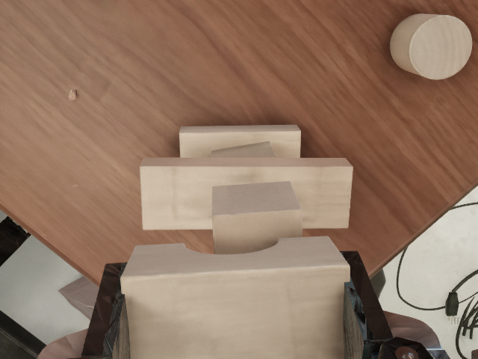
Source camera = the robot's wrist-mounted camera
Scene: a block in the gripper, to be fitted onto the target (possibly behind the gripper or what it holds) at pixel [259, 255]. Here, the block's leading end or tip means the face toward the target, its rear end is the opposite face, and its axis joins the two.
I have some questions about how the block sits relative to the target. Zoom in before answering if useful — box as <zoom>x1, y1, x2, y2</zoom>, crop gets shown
<zoom>100, 99, 360, 359</zoom>
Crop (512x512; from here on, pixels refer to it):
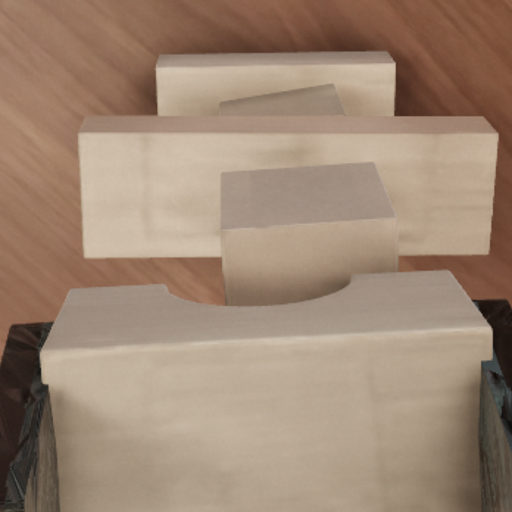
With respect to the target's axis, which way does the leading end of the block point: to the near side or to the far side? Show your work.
If it were straight, the block would be seen about 29° from end-on
It's seen about 22° from end-on
Its rear end leans 29 - 22 = 7° to the near side, so its leading end points to the far side
=> far side
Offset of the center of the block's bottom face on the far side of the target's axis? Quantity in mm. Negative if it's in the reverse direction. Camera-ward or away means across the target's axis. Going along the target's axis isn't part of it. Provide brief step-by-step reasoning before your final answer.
Leading end at [264, 364], target at [313, 308]
Gap along the axis ≈ 5.8 mm
Pushed straight on, it lands at [263, 347]
Its miss has a component of 32.6 px to the far side
Scale that way ≈ 5.42 px/mm
Offset = 32.6 / 5.42 = 6.0 mm
=> 6.0
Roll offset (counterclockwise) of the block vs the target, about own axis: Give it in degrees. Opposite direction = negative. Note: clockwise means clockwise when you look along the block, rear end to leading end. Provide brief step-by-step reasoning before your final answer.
Across its leading end, its midline runs from [74, 374] to [451, 353]
Matched to the target, that would run from [75, 379] to [451, 349]
So it's rolled about 1° clockwise
=> -1
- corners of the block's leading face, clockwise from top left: [68, 287], [450, 267], [452, 437], [81, 458]
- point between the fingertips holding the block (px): [264, 341]
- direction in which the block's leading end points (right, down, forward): [-0.04, -0.19, 0.98]
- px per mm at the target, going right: 6.1
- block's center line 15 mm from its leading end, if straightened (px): [267, 413]
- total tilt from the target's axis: 7°
